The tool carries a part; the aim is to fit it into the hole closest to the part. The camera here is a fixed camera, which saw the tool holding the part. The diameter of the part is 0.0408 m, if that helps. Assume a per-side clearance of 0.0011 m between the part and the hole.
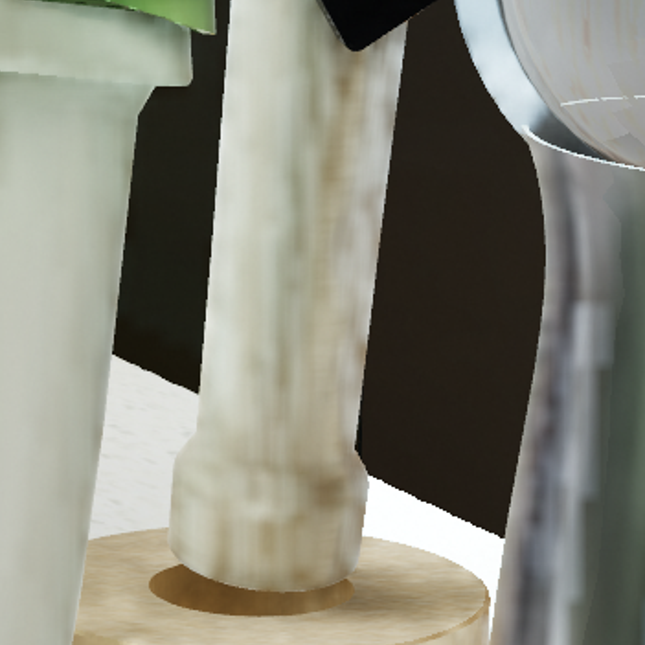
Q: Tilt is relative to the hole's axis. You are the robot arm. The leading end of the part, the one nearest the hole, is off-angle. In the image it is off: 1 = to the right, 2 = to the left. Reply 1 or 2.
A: 2
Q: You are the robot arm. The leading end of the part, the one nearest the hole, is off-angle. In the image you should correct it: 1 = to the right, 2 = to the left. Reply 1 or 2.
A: 1
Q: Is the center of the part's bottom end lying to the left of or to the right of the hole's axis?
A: right
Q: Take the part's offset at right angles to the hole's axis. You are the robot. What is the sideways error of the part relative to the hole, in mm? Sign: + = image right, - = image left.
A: +2.1 mm
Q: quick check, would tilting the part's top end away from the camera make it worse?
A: no
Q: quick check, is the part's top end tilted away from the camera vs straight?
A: no
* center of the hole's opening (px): x=251, y=586
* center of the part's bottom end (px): x=262, y=555
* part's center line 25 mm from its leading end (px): x=274, y=441
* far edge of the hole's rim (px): x=252, y=558
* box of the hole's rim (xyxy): [148, 558, 354, 616]
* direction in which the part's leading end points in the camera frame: [-0.09, 0.93, 0.37]
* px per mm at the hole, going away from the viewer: 1.4
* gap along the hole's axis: 6.5 mm
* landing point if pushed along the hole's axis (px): x=261, y=586
